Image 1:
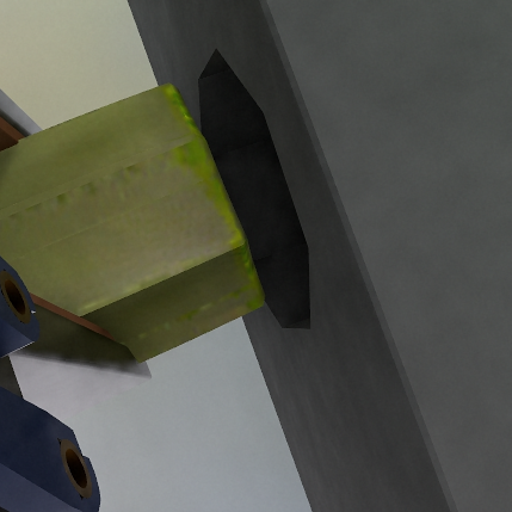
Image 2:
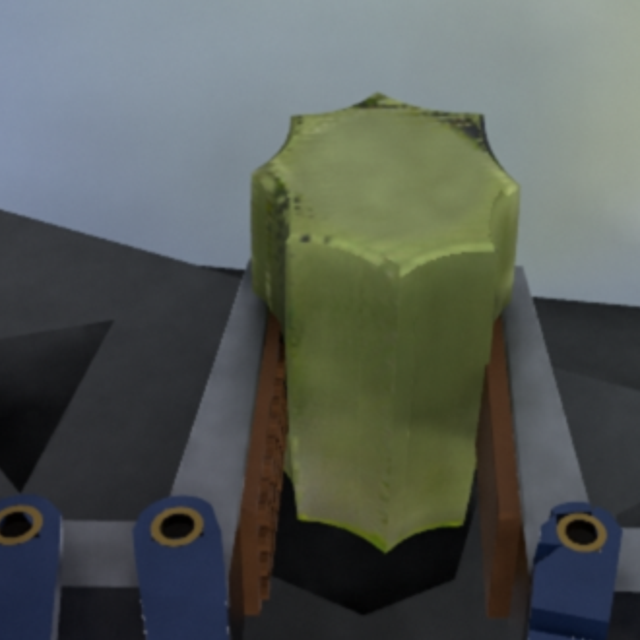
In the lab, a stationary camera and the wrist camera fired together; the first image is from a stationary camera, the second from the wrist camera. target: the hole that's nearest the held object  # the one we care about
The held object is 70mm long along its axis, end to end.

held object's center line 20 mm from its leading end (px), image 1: [103, 241]
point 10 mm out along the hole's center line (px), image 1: [188, 213]
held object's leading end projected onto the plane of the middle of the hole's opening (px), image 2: [381, 467]
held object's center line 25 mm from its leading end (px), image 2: [385, 372]
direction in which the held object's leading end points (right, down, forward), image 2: [-0.08, 0.72, 0.69]
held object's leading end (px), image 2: [382, 459]

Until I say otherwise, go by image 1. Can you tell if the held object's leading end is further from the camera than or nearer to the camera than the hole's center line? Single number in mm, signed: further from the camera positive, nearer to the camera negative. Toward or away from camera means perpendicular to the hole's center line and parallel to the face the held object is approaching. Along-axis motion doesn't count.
5

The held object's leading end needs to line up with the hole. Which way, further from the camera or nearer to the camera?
nearer
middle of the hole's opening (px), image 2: [362, 488]
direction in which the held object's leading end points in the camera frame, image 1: [0.92, -0.39, -0.07]

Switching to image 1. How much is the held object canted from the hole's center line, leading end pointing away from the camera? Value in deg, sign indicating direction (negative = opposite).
-8
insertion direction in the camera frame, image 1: [0.94, -0.32, 0.08]
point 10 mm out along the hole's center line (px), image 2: [363, 464]
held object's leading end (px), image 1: [218, 193]

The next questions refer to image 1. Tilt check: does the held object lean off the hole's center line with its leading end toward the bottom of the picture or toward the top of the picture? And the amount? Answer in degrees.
4° up

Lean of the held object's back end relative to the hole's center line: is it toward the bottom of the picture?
yes
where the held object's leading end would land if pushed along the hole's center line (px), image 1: [237, 186]
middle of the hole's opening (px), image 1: [248, 193]
